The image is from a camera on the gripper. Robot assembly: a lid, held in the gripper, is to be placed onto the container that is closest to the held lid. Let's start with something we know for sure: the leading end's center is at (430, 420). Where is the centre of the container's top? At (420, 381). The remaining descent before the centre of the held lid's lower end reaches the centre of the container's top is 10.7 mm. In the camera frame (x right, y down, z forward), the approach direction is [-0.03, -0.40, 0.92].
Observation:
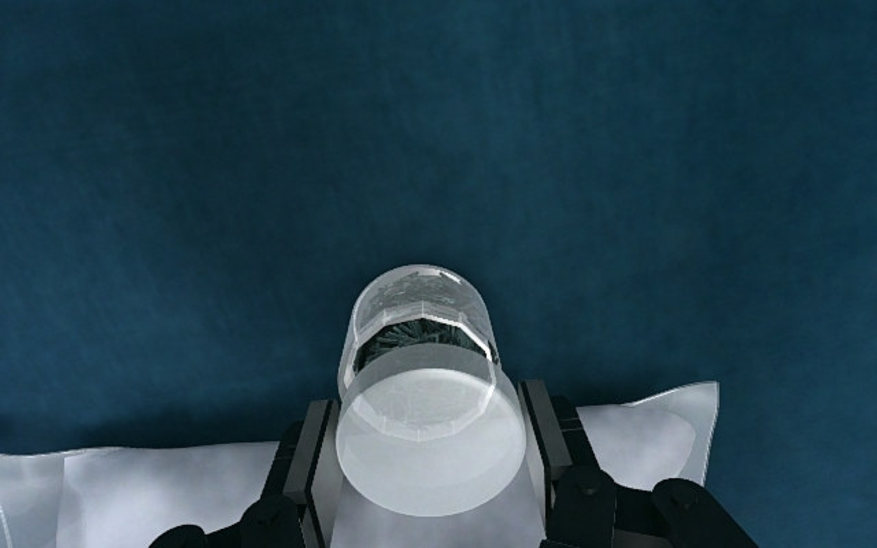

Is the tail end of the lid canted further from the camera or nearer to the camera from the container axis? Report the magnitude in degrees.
1° further
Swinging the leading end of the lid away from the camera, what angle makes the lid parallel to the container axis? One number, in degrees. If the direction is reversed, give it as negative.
1
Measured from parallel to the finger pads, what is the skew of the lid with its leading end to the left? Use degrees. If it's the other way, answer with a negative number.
0
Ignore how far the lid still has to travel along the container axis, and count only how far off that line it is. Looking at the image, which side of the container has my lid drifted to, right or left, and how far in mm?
Right, 2.9 mm
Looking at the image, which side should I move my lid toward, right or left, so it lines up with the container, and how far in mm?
Left, 2.9 mm
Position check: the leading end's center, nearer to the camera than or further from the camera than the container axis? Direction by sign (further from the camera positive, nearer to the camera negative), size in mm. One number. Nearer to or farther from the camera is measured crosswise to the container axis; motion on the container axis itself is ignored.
6.7
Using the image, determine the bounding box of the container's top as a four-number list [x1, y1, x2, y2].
[345, 315, 493, 440]
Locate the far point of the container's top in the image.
(422, 441)
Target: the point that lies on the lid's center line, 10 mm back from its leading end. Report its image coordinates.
(431, 443)
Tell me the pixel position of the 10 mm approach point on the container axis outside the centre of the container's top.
(420, 400)
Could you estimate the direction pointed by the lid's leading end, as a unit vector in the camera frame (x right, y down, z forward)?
[-0.03, -0.42, 0.91]
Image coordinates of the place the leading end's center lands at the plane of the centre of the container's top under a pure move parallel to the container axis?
(430, 398)
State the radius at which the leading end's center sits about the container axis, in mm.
7.3
